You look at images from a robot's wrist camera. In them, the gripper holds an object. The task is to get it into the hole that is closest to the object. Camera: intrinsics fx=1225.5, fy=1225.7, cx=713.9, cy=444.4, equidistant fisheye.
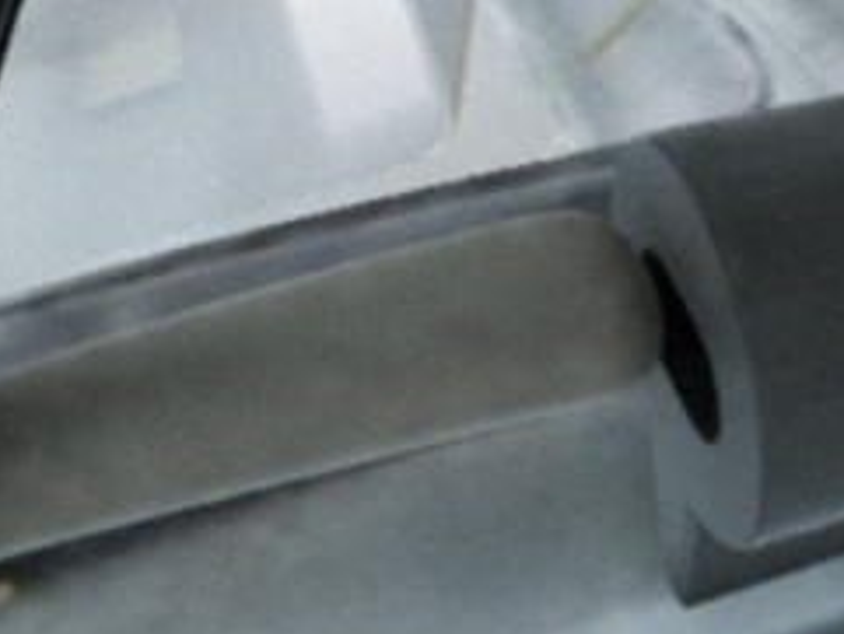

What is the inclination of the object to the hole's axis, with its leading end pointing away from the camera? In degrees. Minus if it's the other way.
0

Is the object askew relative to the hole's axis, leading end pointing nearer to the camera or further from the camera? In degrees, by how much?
0°

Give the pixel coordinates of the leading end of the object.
(645, 288)

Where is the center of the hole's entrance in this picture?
(677, 344)

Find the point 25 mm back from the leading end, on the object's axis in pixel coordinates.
(436, 344)

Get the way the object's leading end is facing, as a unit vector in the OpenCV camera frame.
[0.92, -0.28, 0.26]

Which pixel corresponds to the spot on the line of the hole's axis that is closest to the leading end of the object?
(660, 348)

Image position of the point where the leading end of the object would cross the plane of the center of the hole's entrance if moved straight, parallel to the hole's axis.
(662, 284)
